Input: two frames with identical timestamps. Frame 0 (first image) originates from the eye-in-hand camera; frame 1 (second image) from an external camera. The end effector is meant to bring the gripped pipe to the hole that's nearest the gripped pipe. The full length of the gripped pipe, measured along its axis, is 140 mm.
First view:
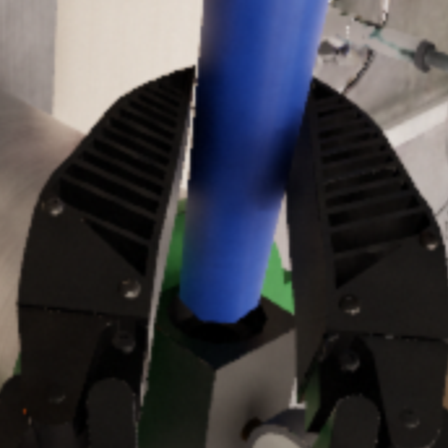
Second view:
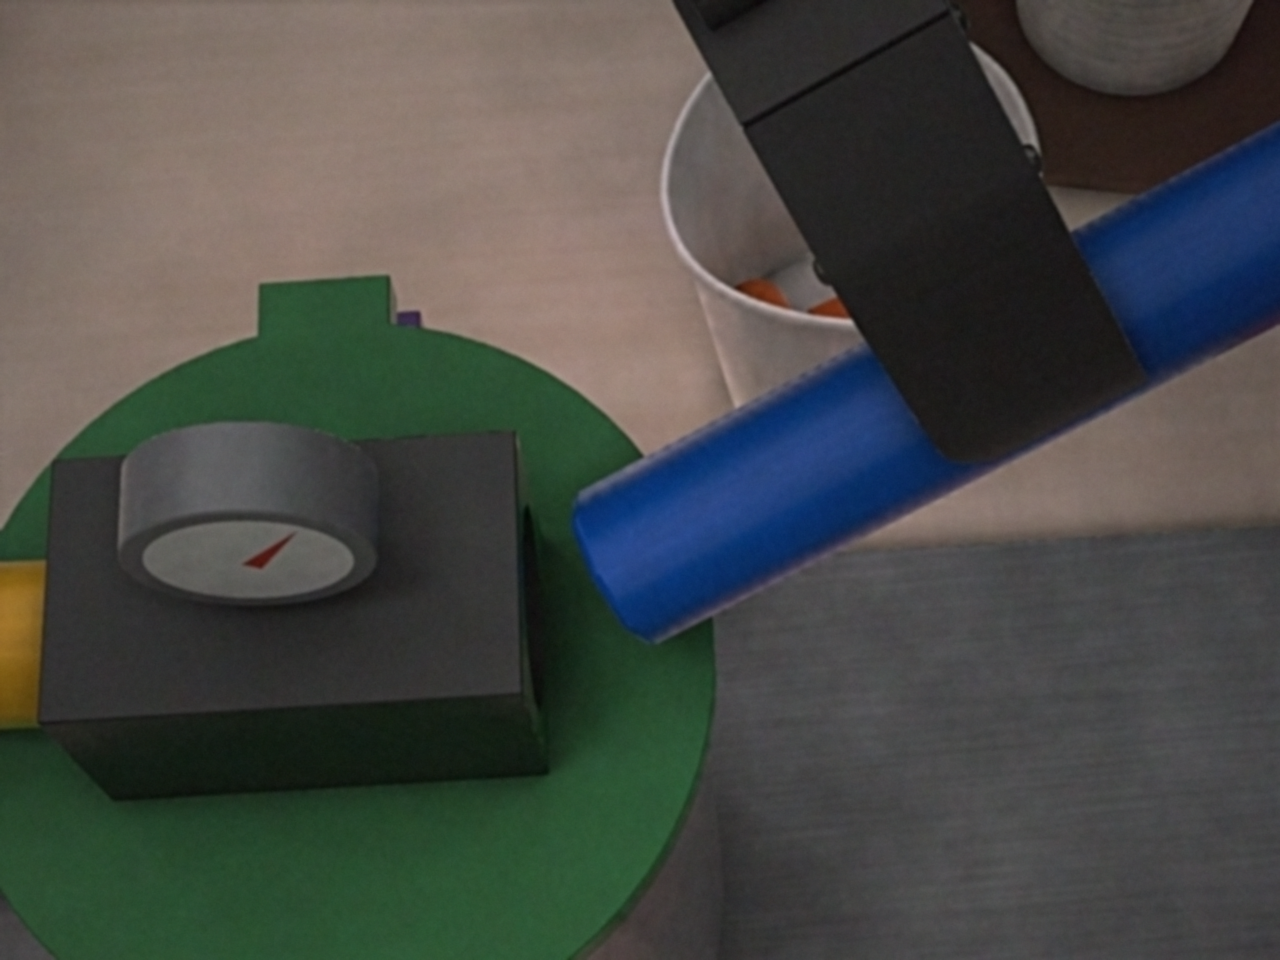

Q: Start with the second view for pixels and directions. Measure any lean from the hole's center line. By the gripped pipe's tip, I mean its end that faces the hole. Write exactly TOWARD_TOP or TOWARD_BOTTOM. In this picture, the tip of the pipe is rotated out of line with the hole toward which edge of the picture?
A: TOWARD_BOTTOM
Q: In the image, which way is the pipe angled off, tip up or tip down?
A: Tip down
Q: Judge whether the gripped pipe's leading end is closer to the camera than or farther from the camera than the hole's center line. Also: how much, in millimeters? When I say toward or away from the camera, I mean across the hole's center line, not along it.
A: 1.3 mm closer
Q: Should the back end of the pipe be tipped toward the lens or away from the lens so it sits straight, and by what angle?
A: Away from the lens, 10°
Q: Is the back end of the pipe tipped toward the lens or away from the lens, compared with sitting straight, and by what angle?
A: Toward the lens, 10°
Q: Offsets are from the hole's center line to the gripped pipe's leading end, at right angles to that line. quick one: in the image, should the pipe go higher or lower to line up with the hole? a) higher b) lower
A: b
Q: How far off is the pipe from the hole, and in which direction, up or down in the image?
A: 4.3 mm up
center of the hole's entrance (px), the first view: (217, 314)
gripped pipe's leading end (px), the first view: (219, 290)
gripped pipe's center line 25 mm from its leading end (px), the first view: (226, 238)
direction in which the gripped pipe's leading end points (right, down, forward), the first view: [-0.11, 0.56, 0.82]
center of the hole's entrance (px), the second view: (532, 608)
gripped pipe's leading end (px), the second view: (608, 572)
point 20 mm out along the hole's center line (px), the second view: (674, 598)
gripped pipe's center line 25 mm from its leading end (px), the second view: (765, 490)
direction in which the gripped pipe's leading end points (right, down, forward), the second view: [-0.87, 0.46, 0.19]
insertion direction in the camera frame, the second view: [-1.00, 0.07, 0.04]
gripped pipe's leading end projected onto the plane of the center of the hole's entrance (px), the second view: (529, 577)
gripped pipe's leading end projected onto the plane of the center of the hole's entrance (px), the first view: (214, 322)
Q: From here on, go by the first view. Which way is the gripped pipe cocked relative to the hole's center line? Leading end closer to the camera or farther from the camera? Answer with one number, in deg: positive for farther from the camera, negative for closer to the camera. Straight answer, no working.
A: 25
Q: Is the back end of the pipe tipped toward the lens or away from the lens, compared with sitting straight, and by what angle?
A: Toward the lens, 25°
